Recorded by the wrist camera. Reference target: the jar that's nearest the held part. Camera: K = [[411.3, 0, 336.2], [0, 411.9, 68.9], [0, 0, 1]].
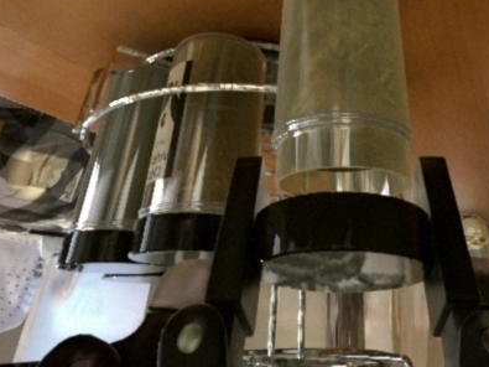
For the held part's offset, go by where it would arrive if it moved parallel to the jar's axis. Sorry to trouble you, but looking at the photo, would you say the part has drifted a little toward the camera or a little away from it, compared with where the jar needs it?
toward

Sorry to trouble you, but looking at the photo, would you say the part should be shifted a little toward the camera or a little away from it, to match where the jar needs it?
away

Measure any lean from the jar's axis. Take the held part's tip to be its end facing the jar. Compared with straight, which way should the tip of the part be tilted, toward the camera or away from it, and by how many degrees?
Toward the camera, 8°

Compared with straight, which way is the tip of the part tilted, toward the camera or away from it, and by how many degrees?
Away from the camera, 8°

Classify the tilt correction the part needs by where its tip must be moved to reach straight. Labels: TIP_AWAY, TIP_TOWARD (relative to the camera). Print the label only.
TIP_TOWARD
